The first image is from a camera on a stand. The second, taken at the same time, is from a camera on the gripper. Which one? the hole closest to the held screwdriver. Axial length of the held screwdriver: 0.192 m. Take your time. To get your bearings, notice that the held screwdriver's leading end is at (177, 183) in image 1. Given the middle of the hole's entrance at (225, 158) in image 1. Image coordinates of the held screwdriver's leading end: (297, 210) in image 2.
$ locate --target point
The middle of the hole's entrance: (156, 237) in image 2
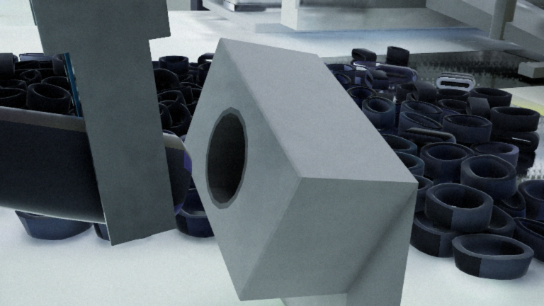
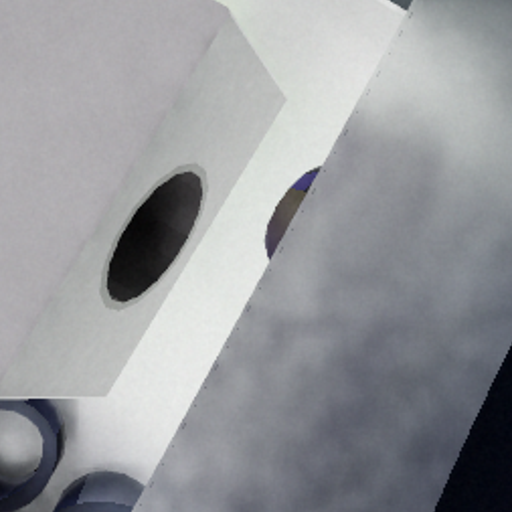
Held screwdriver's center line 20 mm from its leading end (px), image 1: (109, 172)
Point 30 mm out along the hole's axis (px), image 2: (289, 318)
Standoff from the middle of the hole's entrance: 21.8 mm
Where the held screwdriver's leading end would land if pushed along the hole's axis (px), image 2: (200, 154)
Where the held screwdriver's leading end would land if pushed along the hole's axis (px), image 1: (244, 186)
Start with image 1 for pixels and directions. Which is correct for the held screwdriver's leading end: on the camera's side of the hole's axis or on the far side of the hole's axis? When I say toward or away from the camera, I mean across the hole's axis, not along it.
Camera's side
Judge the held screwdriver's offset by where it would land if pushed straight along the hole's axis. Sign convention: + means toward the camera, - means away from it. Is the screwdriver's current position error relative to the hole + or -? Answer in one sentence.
The error is +.
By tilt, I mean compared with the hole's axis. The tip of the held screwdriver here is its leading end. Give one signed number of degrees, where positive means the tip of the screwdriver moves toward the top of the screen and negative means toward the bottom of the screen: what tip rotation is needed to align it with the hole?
7
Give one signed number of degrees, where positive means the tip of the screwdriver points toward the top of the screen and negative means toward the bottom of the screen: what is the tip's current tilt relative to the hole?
-7
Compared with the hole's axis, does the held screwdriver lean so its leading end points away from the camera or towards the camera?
Away
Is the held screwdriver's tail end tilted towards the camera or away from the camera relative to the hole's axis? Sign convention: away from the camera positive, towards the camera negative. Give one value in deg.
-2
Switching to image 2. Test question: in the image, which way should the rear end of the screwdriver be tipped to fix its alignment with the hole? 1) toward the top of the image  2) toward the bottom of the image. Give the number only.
1
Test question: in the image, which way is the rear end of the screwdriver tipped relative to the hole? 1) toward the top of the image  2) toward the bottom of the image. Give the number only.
2
